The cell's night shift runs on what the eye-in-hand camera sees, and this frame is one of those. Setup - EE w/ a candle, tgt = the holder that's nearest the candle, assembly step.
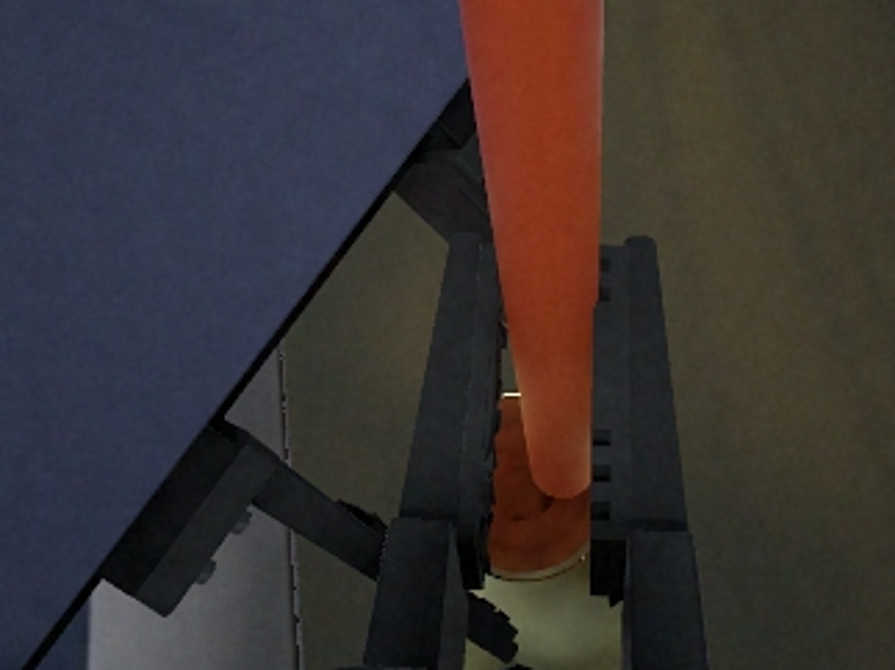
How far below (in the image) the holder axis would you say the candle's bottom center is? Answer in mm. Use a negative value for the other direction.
-2
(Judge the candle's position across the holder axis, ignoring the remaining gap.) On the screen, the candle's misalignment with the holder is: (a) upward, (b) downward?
(a) upward
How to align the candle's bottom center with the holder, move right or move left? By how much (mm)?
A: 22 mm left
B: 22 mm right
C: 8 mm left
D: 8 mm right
C
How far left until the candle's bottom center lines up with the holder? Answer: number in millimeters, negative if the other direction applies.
8
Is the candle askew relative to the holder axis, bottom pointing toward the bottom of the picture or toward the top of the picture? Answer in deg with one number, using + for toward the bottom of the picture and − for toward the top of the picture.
1
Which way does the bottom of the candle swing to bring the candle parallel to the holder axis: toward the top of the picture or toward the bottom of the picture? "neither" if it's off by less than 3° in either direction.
neither
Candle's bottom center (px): (562, 467)
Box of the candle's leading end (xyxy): [530, 436, 593, 499]
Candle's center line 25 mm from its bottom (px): (559, 431)
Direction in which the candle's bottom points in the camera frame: [0.09, 0.47, 0.88]
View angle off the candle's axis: 13°
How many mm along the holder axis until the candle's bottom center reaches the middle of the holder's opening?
Can't tell exactly when looking along the axis: about 0 to 6 mm. A side view would help.
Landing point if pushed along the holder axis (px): (562, 470)
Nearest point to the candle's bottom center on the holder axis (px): (520, 479)
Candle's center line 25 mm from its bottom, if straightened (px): (560, 433)
